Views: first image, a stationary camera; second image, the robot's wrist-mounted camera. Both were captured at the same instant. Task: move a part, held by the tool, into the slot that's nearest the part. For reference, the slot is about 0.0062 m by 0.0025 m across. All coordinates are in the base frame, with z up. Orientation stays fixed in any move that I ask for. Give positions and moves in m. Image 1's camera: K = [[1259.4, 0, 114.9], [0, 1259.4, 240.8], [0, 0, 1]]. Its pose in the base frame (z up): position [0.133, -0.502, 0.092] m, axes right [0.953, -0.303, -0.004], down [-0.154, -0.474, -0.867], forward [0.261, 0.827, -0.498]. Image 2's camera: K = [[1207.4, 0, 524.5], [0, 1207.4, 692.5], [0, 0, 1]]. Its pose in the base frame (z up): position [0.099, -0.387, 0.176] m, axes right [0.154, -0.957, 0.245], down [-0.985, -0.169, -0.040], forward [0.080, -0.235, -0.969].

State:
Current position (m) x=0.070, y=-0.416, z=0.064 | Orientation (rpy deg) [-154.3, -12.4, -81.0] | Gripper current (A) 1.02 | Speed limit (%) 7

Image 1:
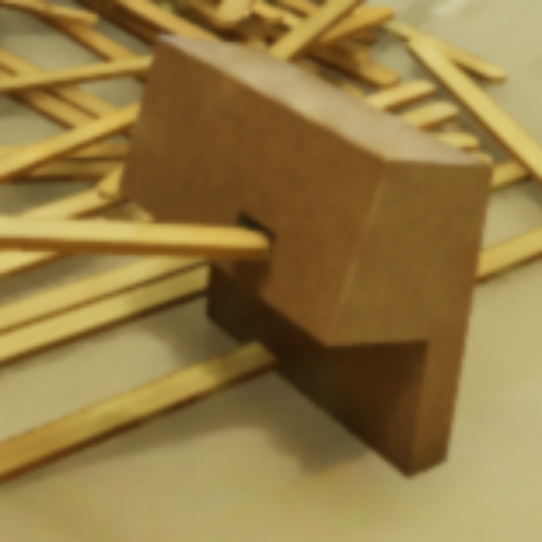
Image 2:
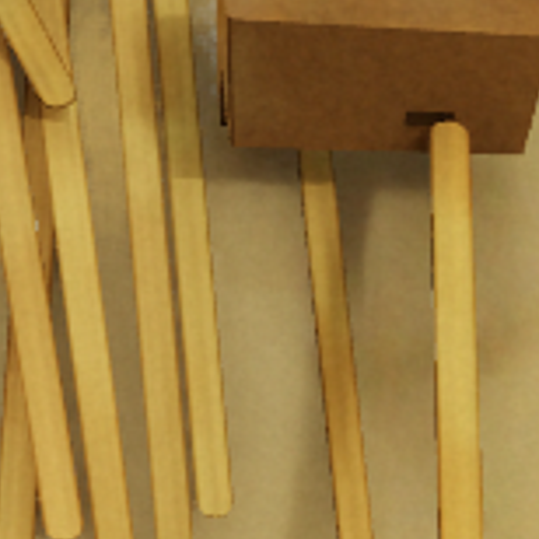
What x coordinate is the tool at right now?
0.070 m

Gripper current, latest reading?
1.02 A

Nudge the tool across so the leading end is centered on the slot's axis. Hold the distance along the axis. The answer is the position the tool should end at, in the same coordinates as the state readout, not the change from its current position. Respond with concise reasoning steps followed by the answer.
Now at x=0.070, y=-0.416, z=0.064
Move by x=-0.001, y=0.002, z=0.000
x: 0.070 - 0.001 = 0.069
y: -0.416 + 0.002 = -0.414
z: 0.064 + 0.000 = 0.064
Answer: x=0.069, y=-0.414, z=0.064
